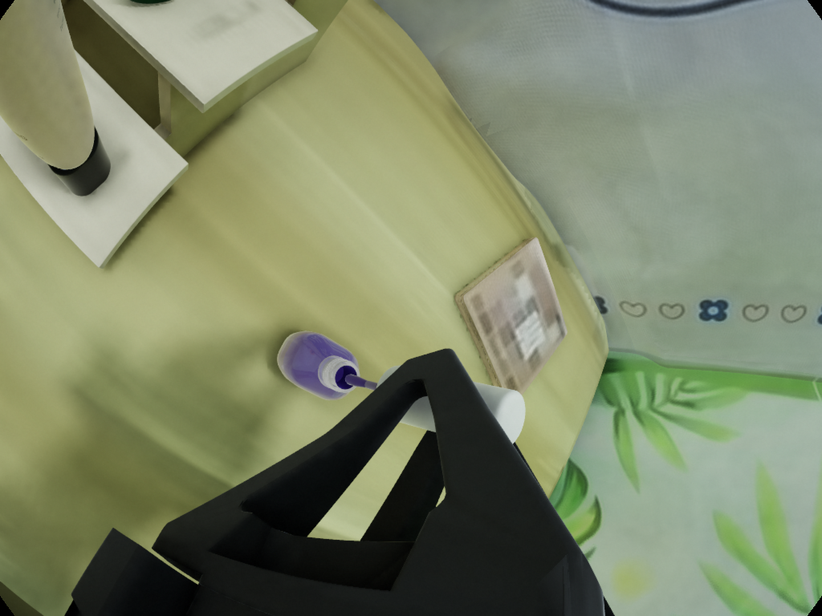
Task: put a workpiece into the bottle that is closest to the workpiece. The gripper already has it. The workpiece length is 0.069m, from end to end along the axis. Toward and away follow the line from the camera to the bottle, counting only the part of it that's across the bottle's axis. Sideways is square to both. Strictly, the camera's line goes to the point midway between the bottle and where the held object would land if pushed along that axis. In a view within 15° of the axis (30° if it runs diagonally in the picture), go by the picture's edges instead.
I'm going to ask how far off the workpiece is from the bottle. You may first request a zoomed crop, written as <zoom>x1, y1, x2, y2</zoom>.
<zoom>310, 320, 410, 420</zoom>
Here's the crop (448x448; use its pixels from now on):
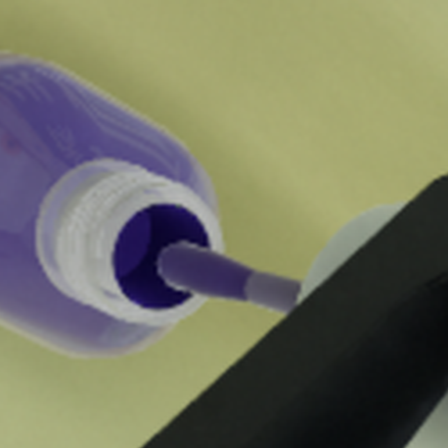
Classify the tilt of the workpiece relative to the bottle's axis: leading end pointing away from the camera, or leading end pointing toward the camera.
toward
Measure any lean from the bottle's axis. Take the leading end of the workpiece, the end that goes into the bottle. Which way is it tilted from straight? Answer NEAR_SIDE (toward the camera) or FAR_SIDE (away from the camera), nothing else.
NEAR_SIDE
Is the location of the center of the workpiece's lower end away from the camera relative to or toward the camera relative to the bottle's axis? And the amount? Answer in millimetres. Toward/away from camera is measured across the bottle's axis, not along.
0 mm
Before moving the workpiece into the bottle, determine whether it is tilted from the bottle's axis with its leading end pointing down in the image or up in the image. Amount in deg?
down, 3.8°
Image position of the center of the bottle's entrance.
(163, 257)
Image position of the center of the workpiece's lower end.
(171, 262)
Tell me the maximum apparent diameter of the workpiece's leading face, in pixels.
47 px
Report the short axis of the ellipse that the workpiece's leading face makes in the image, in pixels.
39 px
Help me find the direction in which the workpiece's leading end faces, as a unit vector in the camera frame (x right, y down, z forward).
[-0.68, 0.00, 0.73]
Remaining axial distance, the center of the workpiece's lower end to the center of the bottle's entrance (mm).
2 mm
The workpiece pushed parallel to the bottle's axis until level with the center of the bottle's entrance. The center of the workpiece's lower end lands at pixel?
(160, 258)
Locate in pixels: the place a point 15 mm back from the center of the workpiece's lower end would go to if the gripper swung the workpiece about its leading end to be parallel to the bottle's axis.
(256, 298)
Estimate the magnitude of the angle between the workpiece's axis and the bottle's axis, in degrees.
7.8°
